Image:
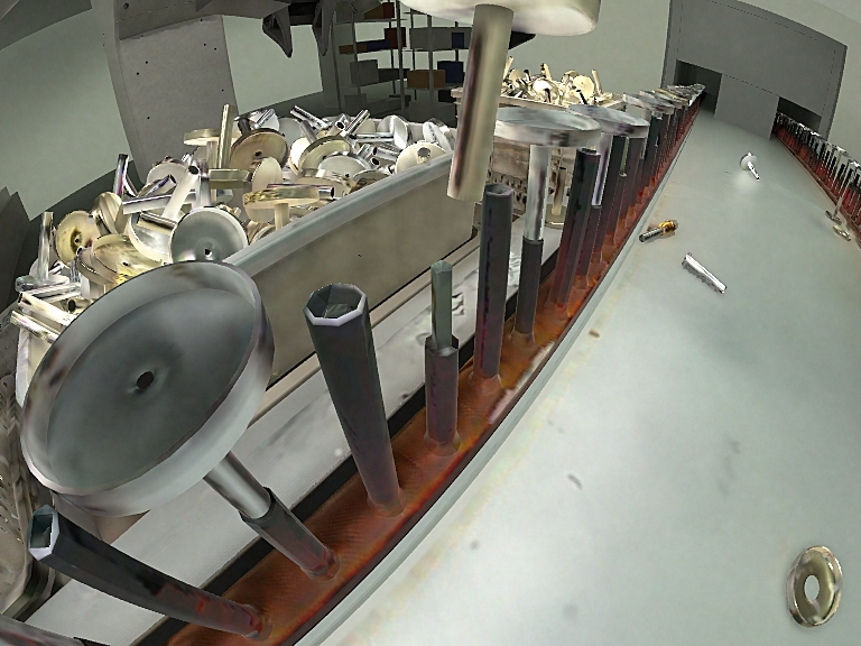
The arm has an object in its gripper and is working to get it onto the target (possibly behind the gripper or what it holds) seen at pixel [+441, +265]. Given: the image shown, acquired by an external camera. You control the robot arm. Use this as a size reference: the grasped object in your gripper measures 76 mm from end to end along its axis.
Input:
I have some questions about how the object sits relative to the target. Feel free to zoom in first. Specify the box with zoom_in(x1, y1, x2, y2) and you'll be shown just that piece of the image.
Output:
zoom_in(340, 90, 550, 300)
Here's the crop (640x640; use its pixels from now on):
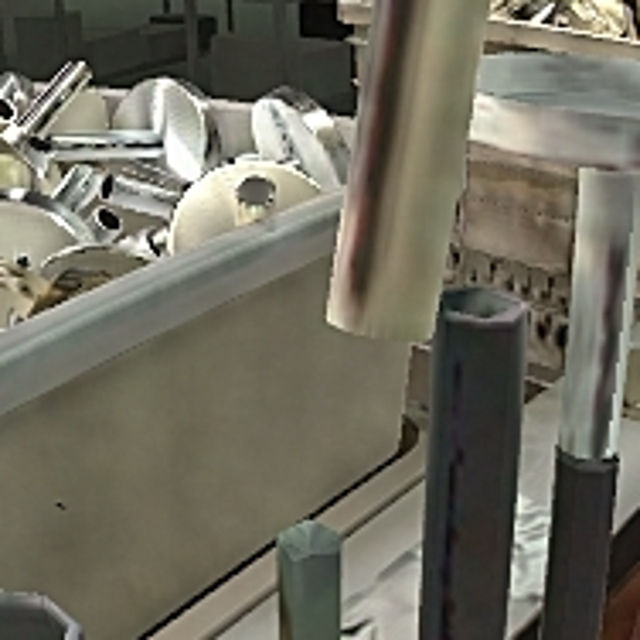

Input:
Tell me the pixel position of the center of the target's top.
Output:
(309, 536)

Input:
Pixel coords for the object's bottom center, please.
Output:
(379, 326)

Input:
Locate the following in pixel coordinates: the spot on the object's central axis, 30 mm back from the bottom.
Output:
(421, 67)

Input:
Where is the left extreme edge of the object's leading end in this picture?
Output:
(325, 317)

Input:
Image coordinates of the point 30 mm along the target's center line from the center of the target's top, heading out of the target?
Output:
(306, 314)

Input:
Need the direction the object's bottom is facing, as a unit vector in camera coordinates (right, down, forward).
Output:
[-0.13, 0.83, 0.54]

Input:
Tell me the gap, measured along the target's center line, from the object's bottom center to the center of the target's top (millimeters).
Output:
27.3 mm

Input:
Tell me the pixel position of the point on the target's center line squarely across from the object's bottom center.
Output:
(306, 336)

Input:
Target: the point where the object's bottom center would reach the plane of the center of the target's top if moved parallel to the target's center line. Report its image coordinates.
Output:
(374, 524)

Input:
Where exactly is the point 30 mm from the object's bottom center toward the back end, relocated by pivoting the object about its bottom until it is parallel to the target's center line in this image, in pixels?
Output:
(382, 68)

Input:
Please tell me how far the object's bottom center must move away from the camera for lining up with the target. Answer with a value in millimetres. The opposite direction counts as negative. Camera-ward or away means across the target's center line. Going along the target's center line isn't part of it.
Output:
-3.0

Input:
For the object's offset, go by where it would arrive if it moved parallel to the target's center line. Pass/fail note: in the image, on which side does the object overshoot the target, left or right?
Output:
Right

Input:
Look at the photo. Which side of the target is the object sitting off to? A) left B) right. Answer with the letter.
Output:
B

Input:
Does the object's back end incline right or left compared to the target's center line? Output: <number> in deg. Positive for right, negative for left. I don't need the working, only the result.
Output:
8.4

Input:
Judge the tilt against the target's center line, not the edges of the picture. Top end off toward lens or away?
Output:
away

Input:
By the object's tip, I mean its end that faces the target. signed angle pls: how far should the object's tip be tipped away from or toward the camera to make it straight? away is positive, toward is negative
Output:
+10.3°
